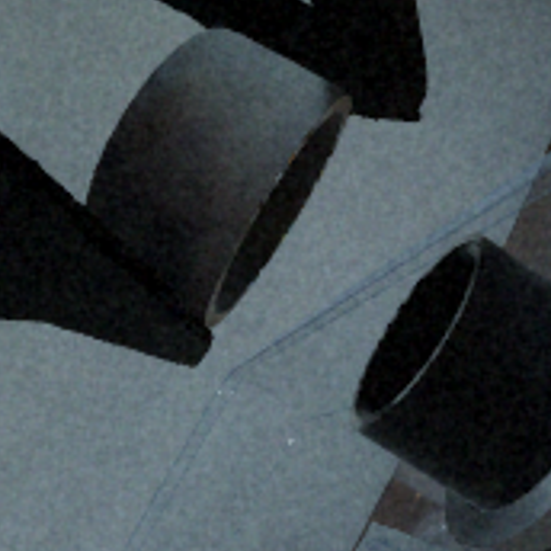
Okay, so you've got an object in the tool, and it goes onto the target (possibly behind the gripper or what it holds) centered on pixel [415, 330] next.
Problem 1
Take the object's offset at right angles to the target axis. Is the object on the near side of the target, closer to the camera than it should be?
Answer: No
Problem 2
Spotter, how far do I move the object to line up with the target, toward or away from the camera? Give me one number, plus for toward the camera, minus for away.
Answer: +15 mm
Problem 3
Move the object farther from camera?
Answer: No
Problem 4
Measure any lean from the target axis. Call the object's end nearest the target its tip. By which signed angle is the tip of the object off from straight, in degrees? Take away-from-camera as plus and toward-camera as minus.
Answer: -11°
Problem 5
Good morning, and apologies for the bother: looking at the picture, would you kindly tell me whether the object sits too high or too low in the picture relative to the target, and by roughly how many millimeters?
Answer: Too high, by 3 mm
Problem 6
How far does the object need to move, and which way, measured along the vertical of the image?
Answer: 3 mm toward the bottom
